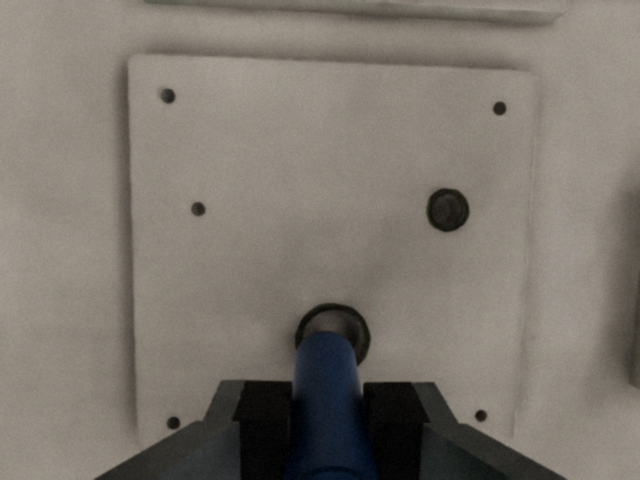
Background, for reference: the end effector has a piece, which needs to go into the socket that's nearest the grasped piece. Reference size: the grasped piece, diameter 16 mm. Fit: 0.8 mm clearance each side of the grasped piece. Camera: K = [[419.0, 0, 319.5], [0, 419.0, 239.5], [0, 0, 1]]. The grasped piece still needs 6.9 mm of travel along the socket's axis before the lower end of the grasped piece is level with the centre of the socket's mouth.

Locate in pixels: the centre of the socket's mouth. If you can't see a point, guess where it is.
(333, 340)

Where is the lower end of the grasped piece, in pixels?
(325, 357)

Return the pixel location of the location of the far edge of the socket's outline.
(341, 369)

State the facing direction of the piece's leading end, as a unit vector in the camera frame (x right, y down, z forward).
[-0.01, -0.22, 0.98]

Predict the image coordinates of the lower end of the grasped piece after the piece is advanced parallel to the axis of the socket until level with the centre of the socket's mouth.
(322, 348)

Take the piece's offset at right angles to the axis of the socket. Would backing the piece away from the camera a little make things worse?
Yes

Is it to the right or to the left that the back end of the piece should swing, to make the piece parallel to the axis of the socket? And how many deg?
Right, 5 degrees

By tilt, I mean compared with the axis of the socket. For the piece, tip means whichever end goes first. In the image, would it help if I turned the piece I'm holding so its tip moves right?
No

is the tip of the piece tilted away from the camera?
no
